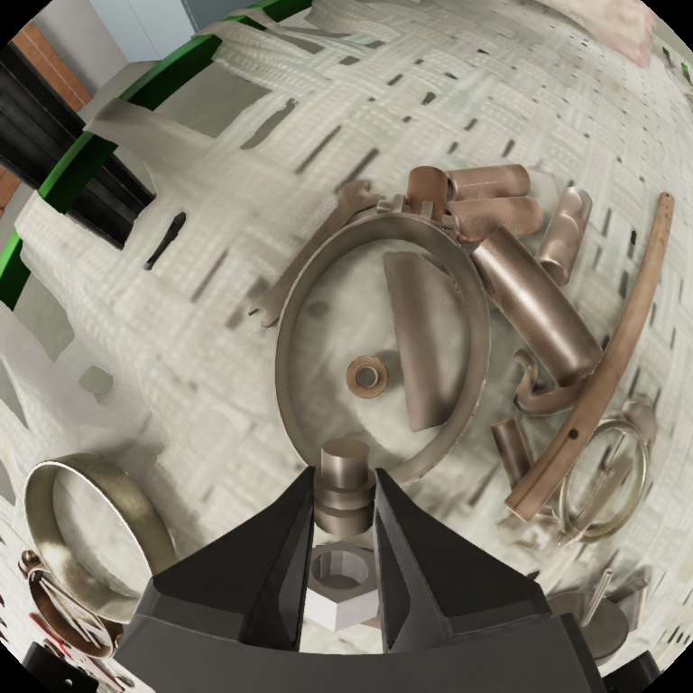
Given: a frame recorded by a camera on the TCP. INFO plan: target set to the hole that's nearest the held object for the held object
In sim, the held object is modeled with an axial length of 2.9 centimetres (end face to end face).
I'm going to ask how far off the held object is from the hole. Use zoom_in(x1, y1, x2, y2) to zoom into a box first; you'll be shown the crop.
zoom_in(200, 440, 450, 690)
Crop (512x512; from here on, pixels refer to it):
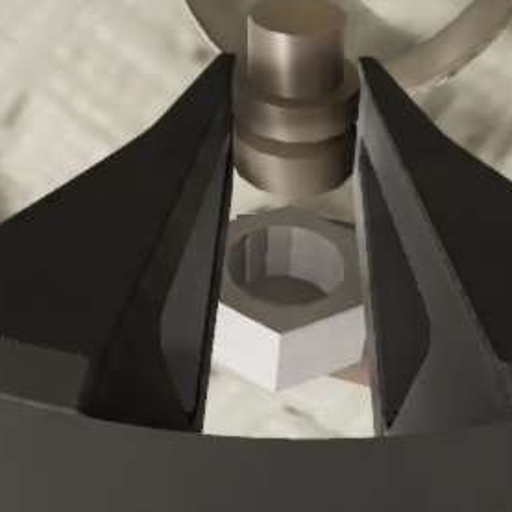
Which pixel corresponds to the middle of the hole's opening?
(285, 263)
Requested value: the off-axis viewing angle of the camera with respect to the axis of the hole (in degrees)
43.1 deg
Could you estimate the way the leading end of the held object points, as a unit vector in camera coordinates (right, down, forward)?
[-0.04, 0.99, 0.10]
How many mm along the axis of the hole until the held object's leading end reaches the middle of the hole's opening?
32.7 mm
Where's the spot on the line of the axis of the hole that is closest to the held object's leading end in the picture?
(294, 146)
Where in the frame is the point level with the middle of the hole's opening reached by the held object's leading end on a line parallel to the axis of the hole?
(284, 277)
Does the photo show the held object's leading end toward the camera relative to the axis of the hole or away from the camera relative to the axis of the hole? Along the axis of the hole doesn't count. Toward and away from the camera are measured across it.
Toward
